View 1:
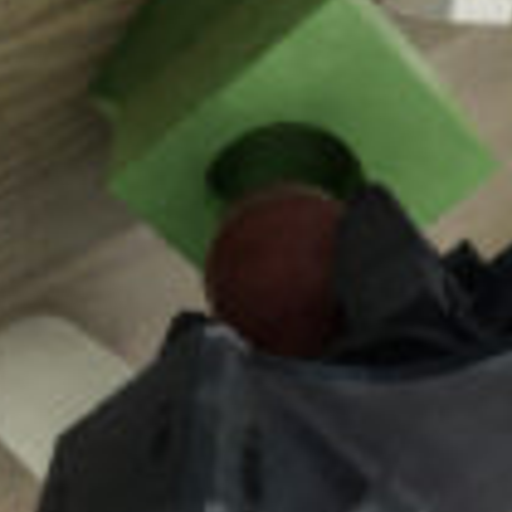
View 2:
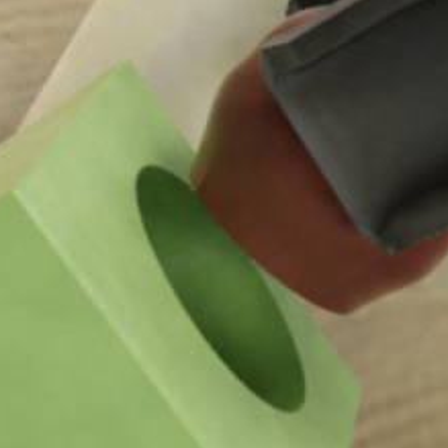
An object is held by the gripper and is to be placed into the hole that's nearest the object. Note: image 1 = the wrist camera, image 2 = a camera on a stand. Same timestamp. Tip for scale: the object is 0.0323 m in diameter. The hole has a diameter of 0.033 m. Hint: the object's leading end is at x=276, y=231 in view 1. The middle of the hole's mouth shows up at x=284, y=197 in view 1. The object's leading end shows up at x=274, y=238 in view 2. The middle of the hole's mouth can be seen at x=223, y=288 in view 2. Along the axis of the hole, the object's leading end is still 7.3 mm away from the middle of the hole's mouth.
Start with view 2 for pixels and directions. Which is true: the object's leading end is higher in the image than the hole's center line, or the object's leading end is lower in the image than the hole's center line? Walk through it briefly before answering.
Leading end at x=274, y=238, hole at x=223, y=288
Gap along the axis ≈ 7.3 mm
Pushed straight in, it lands at x=222, y=271
Its miss has a component of 14.7 px up in the image
Scale that way ≈ 8.69 px/mm
Offset = 14.7 / 8.69 = 1.7 mm
=> higher

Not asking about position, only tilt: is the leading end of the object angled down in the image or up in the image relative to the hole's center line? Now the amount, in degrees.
down, 15 degrees

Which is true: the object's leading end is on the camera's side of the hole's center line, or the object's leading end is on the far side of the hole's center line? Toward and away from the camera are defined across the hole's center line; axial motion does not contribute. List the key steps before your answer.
View 2: leading end at x=274, y=238, hole at x=223, y=288
View 1: leading end at x=276, y=231, hole at x=284, y=197
Let g be the gap along the axis, d the offset away from view 2's camera, and s the offset downward in view 2
s ≈ -1.7 mm
In view 2 it looks 8.1 mm out along the axis: 0.96 g + 0.29 d = 8.1
In view 1 it looks -2.7 mm across the axis (right is positive): -0.93 d - 0.38 s = -2.7
Solving: g = 7.4 mm, d = 3.6 mm
=> far side

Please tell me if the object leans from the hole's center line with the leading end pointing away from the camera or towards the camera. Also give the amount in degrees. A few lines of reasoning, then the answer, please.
If it were straight, the object would be seen about 75° from end-on
It's seen about 75° from end-on
Its tail end leans 75 - 75 = 0°
=> 0 degrees
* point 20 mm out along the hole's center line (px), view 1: x=293, y=250
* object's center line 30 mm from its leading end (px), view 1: x=314, y=349
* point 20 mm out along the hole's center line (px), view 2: x=367, y=196
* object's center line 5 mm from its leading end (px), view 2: x=302, y=206
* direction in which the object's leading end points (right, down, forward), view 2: [-0.65, 0.69, 0.33]
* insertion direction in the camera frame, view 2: [-0.82, 0.49, 0.30]
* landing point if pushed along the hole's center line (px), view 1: x=273, y=212
